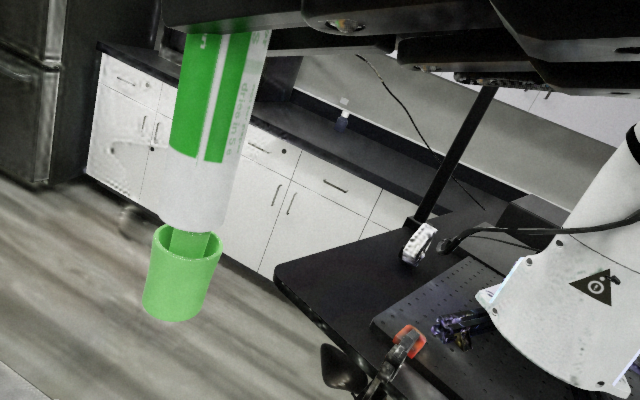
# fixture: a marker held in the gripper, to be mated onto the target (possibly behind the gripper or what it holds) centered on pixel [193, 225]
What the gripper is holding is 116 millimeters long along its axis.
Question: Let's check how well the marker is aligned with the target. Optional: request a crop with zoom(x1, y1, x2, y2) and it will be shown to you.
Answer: zoom(90, 100, 270, 280)
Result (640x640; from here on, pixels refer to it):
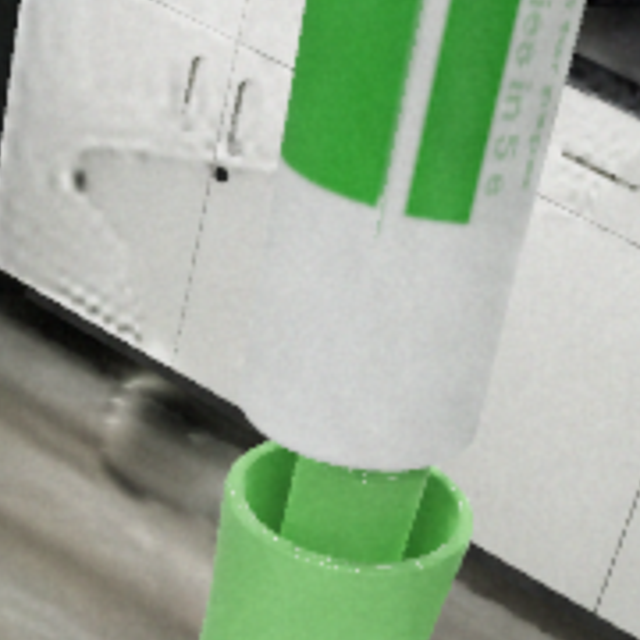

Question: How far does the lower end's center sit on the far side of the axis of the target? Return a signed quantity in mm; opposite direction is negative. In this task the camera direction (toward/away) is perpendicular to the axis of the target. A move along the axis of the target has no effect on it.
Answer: -1.7

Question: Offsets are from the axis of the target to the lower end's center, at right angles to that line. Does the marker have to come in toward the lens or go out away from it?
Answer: out

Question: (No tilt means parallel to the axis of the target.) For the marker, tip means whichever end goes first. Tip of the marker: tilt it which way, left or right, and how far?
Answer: 3° to the left

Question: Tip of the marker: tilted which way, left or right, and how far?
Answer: 3° to the right

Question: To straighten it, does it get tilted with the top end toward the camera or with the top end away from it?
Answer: Top toward

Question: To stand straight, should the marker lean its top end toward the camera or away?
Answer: toward

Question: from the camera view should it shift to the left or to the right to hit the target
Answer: to the right

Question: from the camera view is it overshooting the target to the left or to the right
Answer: to the left

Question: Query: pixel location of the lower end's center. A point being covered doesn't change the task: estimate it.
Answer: (360, 416)

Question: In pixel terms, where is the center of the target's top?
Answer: (369, 446)

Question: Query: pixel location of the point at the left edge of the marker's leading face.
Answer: (239, 393)

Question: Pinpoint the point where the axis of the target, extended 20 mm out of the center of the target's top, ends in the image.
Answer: (435, 210)

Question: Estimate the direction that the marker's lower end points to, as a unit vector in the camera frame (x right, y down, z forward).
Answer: [-0.30, 0.89, 0.34]

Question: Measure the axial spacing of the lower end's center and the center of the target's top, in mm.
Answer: 3.3 mm

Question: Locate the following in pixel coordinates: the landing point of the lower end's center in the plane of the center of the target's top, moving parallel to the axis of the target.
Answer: (350, 453)
